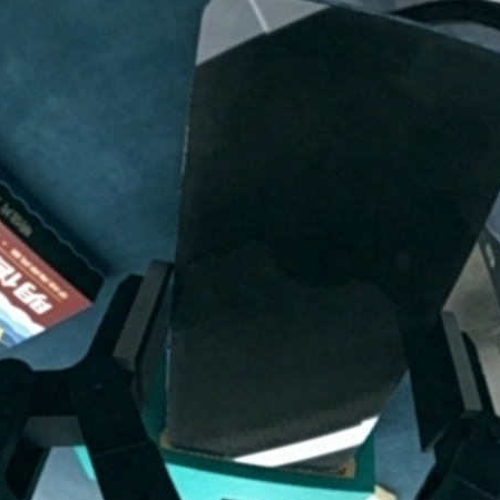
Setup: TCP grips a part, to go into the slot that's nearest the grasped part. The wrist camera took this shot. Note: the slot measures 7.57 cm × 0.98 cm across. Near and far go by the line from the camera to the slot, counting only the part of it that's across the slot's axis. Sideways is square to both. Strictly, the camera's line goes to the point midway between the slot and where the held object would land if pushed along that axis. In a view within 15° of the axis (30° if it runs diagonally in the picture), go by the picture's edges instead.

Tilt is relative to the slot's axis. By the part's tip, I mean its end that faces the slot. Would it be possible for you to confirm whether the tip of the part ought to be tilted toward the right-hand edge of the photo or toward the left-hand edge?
It ought to be tilted toward the left-hand edge.
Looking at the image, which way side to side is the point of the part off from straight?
Right
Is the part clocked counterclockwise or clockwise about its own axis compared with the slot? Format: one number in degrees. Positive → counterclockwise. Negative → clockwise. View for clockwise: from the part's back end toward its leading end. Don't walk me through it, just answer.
0
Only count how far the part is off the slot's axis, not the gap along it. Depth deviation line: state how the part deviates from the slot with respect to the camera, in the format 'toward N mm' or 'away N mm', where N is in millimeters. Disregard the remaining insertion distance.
toward 2.6 mm
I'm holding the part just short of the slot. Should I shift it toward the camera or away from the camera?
I should shift it away from the camera.
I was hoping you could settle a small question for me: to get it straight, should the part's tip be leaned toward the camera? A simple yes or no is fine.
No
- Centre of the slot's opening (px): (259, 454)
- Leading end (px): (255, 456)
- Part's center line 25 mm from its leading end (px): (266, 425)
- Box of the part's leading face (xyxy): [175, 436, 332, 472]
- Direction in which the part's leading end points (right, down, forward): [-0.18, 0.82, 0.54]
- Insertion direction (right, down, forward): [-0.18, 0.74, 0.65]
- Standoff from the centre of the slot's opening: 2.4 mm
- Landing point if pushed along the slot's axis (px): (254, 458)
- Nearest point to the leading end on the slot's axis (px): (260, 452)
